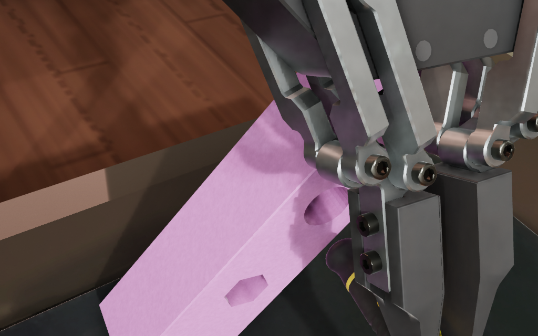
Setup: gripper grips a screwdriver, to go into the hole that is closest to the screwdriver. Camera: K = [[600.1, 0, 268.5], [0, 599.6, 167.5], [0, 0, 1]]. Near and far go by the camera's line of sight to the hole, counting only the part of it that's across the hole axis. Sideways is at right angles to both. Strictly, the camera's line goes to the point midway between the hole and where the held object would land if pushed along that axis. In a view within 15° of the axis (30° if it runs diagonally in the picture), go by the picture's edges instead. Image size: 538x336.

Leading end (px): [338, 248]
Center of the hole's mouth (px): [327, 206]
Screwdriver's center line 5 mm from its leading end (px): [346, 259]
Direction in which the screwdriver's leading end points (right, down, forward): [-0.46, -0.59, 0.66]
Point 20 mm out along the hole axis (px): [359, 250]
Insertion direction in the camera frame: [-0.44, -0.66, 0.61]
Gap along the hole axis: 11 mm
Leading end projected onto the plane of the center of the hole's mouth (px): [322, 225]
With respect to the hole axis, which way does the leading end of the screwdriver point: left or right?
Left
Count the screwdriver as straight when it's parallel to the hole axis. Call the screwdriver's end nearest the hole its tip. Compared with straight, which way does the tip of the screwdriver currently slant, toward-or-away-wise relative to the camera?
Away from the camera
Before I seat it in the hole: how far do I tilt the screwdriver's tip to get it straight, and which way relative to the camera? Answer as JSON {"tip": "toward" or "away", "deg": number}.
{"tip": "toward", "deg": 3}
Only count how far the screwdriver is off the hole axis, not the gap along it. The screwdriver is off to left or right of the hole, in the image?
Left
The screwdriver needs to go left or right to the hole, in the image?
Right
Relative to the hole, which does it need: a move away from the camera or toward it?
toward
